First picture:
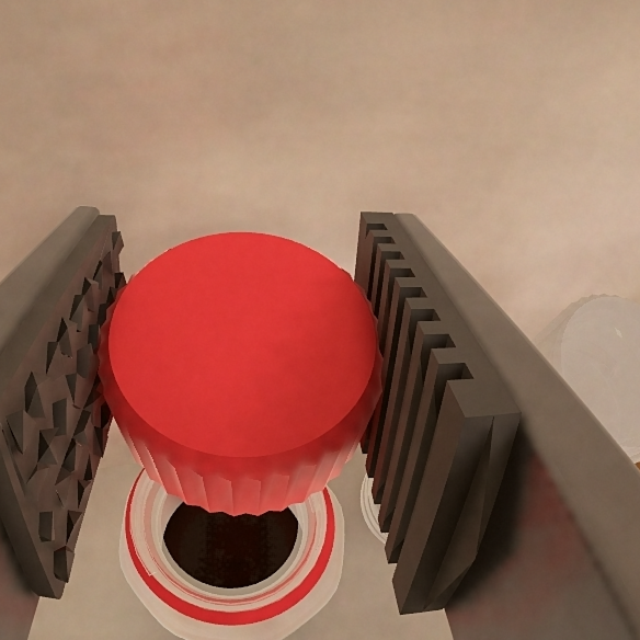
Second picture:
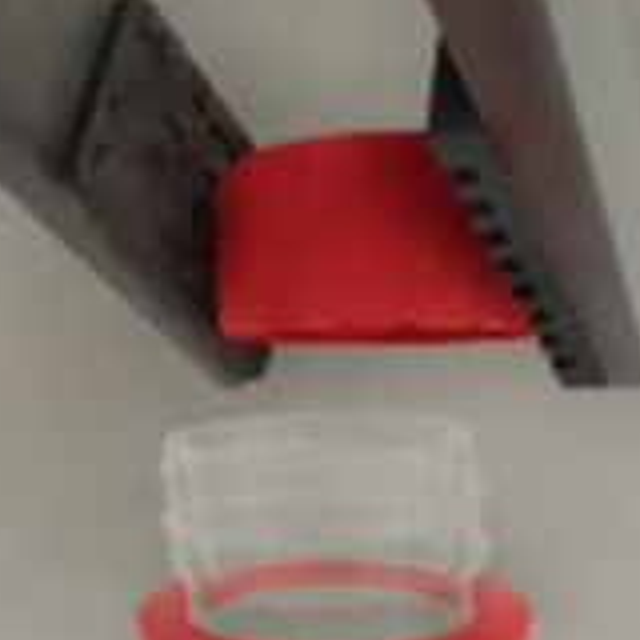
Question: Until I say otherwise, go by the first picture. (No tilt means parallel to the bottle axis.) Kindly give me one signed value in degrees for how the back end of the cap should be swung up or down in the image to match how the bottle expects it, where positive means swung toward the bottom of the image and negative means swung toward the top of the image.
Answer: +9.2°

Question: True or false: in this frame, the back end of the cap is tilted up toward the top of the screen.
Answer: True

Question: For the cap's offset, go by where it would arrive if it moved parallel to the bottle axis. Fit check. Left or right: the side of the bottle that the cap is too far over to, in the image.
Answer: Right

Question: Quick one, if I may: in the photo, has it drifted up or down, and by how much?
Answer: Up, 14 mm

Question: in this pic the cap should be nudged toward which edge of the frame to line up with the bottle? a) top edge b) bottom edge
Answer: b
